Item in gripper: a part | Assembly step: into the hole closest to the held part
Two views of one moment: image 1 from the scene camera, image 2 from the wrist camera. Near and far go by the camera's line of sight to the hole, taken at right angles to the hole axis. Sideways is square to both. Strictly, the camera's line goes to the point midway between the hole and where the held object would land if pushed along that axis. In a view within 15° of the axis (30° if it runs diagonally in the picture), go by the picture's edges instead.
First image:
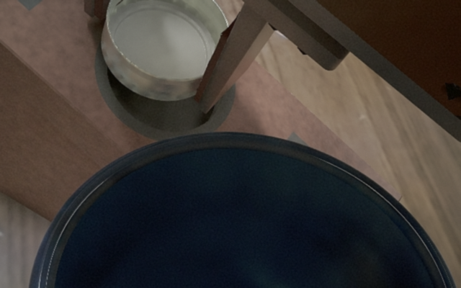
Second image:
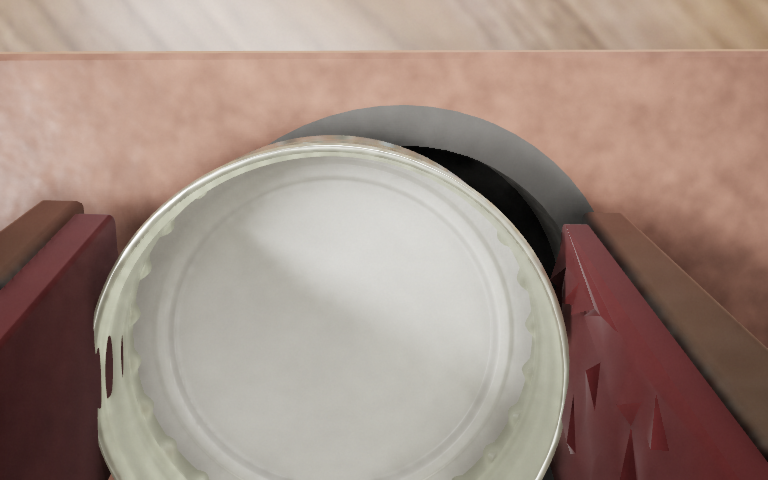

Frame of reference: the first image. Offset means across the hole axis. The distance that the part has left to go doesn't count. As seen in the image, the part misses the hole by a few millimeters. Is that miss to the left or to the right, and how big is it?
To the left, 6.3 mm

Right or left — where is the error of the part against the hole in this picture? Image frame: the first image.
Left

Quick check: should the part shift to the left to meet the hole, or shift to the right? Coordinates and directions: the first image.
It should shift to the right.

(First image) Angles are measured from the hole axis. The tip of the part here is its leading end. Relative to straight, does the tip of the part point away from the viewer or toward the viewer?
toward

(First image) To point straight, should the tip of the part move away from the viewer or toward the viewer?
away

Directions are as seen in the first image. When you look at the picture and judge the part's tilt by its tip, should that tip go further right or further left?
The tip should go further left.

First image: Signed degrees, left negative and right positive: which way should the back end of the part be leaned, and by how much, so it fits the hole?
+6°

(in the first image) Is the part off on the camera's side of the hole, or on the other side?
the other side

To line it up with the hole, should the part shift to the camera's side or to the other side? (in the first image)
the camera's side

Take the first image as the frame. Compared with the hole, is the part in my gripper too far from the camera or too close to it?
It's too far from the camera.
